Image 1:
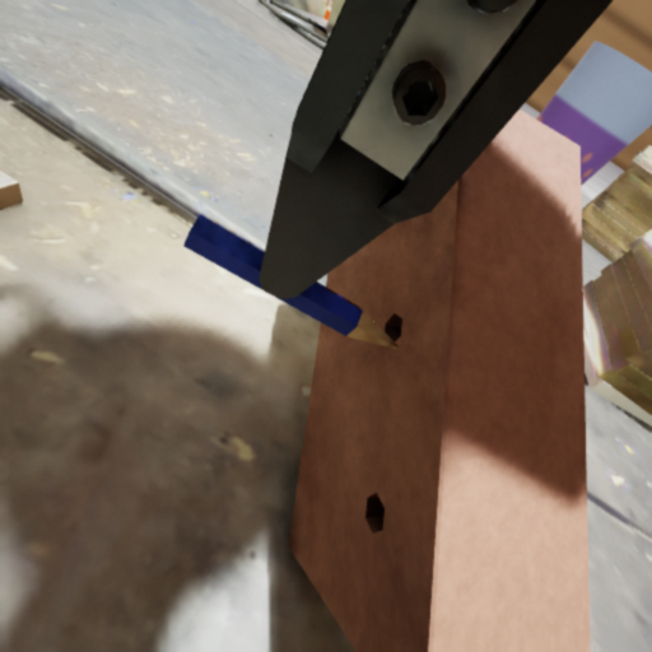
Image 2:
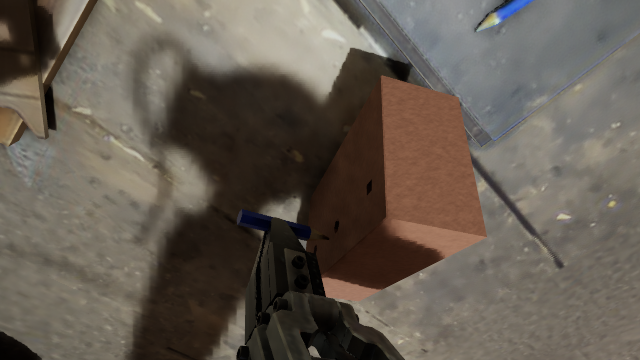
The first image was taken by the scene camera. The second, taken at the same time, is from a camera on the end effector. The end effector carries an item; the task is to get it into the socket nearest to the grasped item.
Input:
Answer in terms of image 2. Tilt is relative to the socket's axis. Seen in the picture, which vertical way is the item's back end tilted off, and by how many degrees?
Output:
Up, 4°
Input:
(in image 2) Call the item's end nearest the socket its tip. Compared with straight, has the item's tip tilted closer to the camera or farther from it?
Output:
Farther from the camera.
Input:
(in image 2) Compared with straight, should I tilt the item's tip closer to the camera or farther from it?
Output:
Closer to the camera.
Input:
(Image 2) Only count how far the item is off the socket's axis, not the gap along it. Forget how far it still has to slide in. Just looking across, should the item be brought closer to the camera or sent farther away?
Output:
closer
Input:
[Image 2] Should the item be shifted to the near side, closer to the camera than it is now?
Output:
Yes
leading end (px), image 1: (396, 346)
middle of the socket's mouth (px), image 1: (392, 329)
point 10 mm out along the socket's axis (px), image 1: (359, 321)
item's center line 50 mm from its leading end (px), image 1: (203, 234)
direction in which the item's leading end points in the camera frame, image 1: [0.83, 0.46, 0.33]
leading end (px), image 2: (328, 238)
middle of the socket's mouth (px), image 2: (336, 225)
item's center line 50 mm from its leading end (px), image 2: (243, 217)
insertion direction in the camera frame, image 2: [0.96, 0.20, 0.20]
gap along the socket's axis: 2 mm
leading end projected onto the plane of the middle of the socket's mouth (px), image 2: (333, 239)
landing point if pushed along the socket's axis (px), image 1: (404, 348)
